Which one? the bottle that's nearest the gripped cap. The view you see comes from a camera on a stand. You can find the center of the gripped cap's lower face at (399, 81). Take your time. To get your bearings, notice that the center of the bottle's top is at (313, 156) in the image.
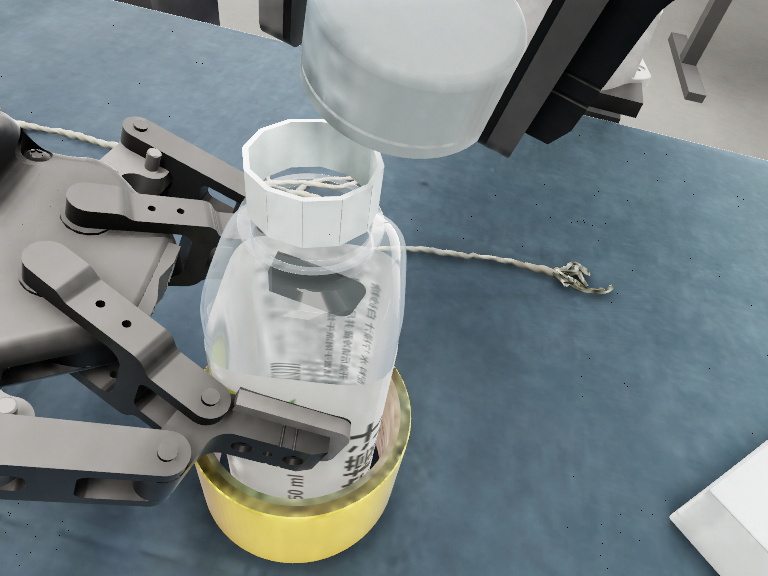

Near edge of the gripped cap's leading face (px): (394, 157)
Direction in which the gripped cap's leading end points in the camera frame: [-0.21, 0.47, 0.86]
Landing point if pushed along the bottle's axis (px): (384, 184)
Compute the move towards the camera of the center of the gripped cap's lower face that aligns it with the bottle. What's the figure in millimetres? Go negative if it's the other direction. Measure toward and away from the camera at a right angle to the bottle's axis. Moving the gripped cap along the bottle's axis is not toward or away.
-8.4
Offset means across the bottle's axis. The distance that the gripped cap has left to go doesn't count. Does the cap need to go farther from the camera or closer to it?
Farther from the camera, by 8.4 mm.
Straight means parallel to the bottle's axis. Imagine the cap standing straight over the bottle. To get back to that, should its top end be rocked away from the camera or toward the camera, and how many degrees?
Away from the camera, 13 degrees.
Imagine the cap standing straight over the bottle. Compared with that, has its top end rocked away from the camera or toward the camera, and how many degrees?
Toward the camera, 13 degrees.
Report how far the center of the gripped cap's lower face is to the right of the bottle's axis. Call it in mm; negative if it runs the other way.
17.6
